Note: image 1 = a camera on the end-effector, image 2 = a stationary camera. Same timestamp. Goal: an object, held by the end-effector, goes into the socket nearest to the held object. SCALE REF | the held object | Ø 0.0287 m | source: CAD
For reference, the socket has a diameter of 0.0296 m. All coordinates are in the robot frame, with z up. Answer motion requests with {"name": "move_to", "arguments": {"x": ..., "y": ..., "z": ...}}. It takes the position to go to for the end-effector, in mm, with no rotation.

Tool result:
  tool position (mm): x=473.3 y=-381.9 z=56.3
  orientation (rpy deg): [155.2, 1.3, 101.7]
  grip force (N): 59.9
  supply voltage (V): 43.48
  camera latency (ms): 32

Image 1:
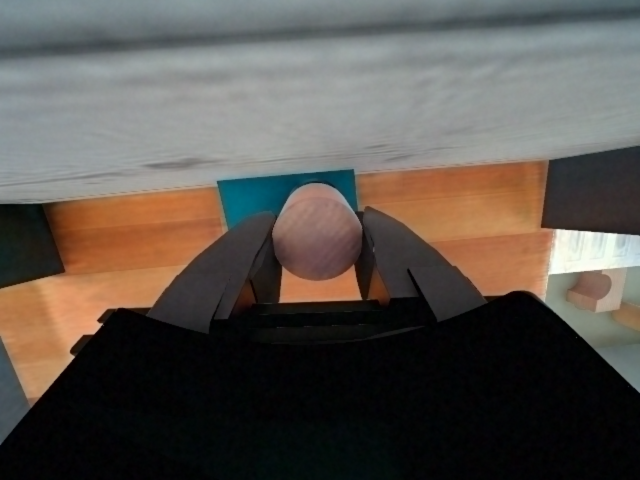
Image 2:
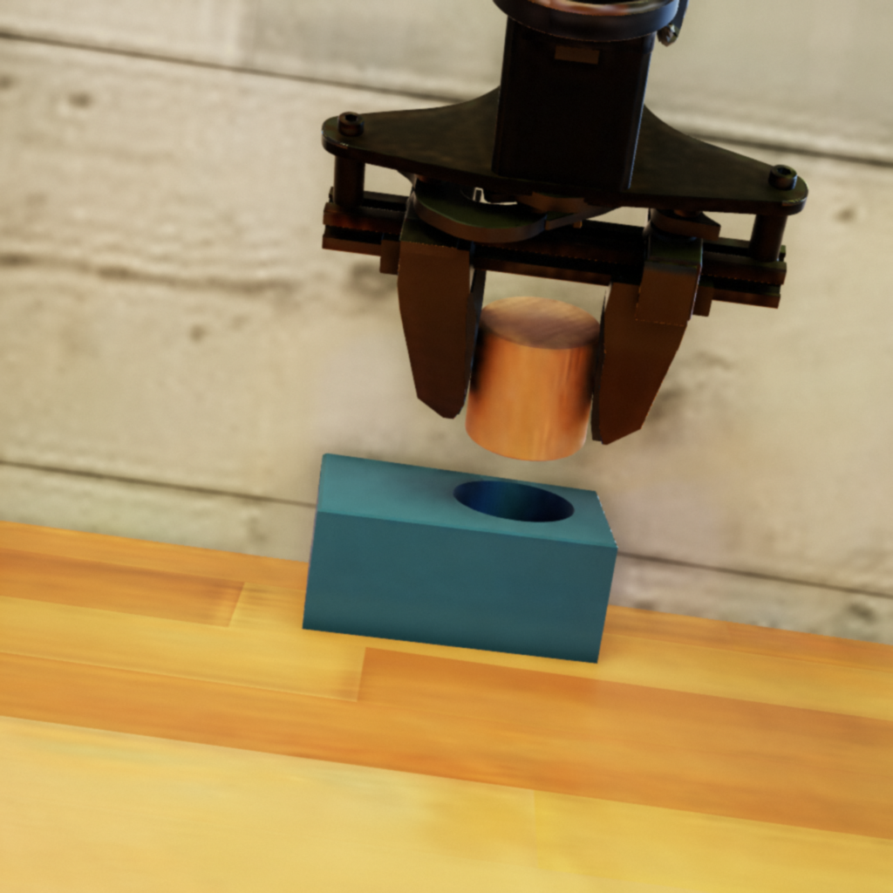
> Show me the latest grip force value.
59.9 N
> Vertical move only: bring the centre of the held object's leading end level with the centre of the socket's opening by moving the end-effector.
{"name": "move_to", "arguments": {"x": 473.3, "y": -381.9, "z": 38.3}}
